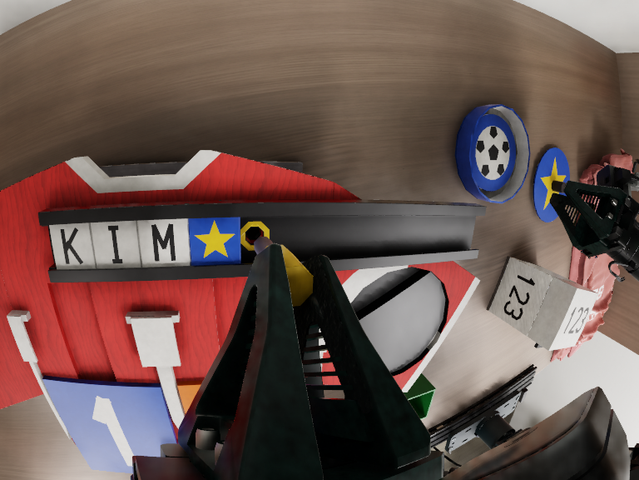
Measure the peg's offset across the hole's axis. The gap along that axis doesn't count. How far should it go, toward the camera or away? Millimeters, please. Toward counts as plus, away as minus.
-3.3 mm
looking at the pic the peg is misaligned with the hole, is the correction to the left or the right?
to the left
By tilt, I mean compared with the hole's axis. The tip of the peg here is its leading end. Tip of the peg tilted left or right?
Left
